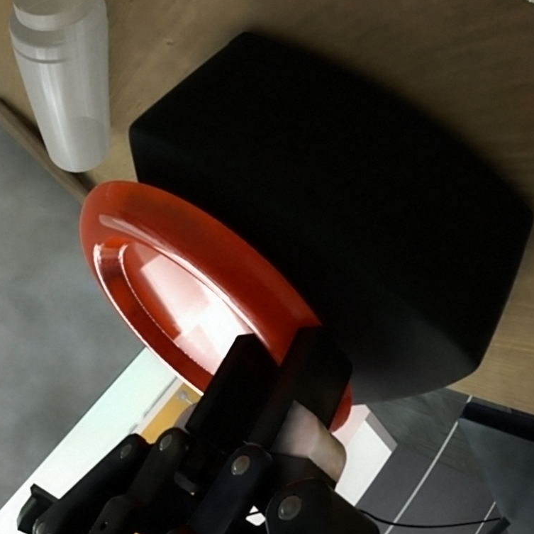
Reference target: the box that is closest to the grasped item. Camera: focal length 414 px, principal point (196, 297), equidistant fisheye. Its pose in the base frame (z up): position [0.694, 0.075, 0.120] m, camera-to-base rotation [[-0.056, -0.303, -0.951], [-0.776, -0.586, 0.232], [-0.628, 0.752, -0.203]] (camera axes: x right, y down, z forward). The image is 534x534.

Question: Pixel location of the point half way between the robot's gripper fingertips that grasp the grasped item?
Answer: (295, 349)
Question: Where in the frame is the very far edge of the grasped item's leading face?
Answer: (180, 359)
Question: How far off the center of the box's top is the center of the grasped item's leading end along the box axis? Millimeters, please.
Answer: 22.4 mm
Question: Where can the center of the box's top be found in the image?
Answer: (265, 311)
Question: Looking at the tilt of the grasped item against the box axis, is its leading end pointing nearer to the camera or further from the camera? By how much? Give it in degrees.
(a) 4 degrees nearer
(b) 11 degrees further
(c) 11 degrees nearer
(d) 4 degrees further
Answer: b
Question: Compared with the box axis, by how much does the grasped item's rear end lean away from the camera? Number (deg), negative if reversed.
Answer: -11
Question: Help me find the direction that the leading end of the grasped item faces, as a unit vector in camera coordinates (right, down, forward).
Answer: [0.65, -0.66, 0.38]
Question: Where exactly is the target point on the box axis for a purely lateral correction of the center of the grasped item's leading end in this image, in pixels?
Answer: (235, 349)
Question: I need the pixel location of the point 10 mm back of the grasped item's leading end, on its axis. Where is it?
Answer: (188, 339)
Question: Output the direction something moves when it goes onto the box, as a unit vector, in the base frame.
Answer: [0.00, 0.00, -1.00]
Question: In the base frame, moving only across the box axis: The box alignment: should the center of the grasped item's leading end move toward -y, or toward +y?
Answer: -y
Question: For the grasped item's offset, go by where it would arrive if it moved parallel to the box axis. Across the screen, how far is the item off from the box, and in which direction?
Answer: 18.1 mm to the left
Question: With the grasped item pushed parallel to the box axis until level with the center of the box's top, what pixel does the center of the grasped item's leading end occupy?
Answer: (234, 285)
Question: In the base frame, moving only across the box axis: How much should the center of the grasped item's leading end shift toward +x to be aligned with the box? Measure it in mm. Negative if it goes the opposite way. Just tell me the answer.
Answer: -4.1
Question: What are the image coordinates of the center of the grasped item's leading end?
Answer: (203, 323)
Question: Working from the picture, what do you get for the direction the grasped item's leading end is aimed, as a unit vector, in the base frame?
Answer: [-0.20, -0.03, -0.98]
